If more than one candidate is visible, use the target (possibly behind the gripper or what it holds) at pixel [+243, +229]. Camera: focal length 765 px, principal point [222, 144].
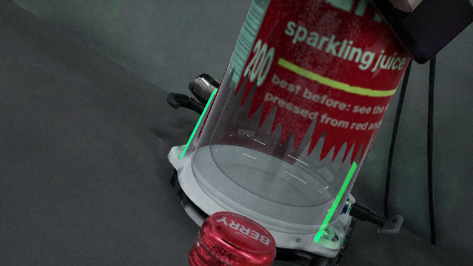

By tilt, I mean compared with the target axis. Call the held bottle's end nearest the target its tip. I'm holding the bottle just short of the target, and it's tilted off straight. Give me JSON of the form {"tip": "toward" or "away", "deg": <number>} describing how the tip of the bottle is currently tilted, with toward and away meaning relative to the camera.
{"tip": "away", "deg": 2}
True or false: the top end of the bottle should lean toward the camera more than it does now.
False
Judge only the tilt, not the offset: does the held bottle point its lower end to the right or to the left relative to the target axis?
right
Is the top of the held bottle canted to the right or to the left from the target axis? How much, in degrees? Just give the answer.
3° left
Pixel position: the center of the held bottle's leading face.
[261, 195]
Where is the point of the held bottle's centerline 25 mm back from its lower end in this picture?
[288, 130]
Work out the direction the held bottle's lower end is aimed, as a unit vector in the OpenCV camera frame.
[-0.33, 0.87, 0.38]
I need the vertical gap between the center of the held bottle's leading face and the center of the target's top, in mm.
14.2
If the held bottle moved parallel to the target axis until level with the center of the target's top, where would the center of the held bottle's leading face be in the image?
[245, 229]
